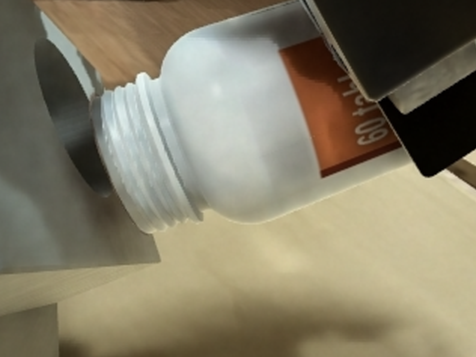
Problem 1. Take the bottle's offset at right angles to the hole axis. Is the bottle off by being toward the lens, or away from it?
Toward the lens, 5 mm.
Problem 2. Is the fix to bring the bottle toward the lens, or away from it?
Away from the lens, 5 mm.
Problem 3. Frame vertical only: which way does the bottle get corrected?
Toward the top
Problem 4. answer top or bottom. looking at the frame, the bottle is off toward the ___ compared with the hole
bottom
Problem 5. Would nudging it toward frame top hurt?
No
